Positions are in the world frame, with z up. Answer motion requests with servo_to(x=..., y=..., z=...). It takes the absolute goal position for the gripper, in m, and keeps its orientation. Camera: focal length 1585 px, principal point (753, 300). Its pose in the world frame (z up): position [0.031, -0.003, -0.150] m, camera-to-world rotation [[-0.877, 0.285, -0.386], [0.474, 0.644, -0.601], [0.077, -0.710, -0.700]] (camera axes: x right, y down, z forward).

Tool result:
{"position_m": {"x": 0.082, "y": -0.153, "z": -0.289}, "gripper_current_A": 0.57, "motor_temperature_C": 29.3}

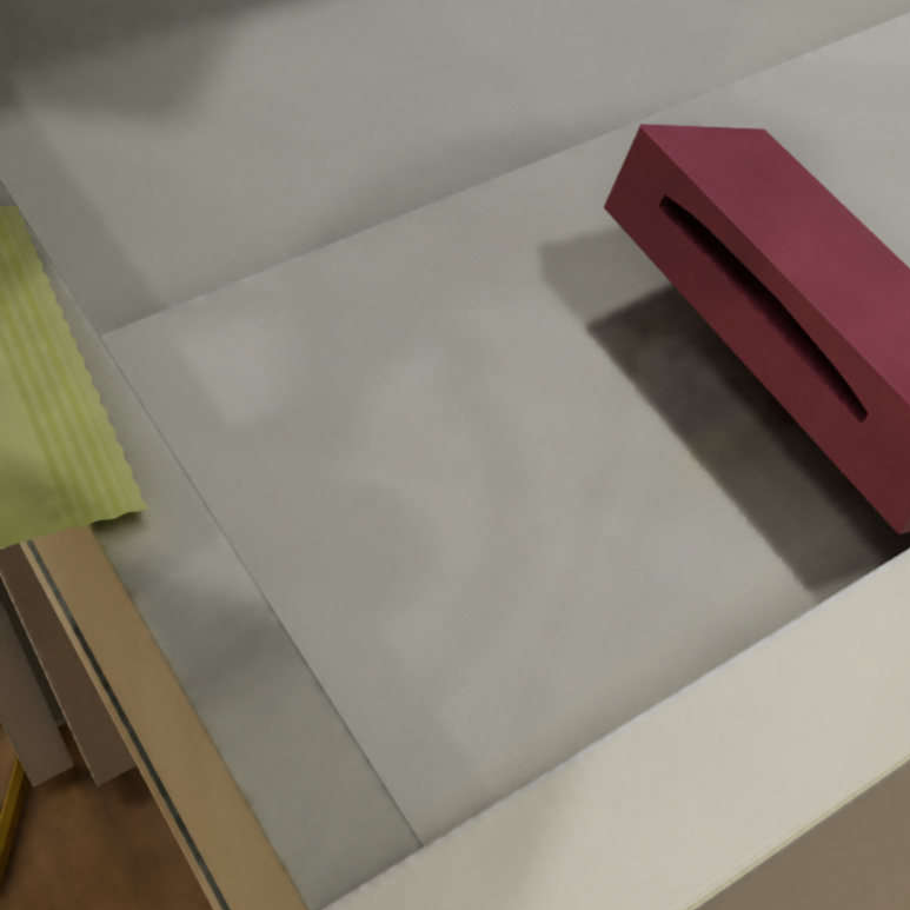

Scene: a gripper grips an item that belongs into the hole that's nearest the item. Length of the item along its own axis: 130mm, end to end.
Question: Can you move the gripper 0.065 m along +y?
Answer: servo_to(x=0.082, y=-0.088, z=-0.289)

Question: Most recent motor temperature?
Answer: 29.3 C
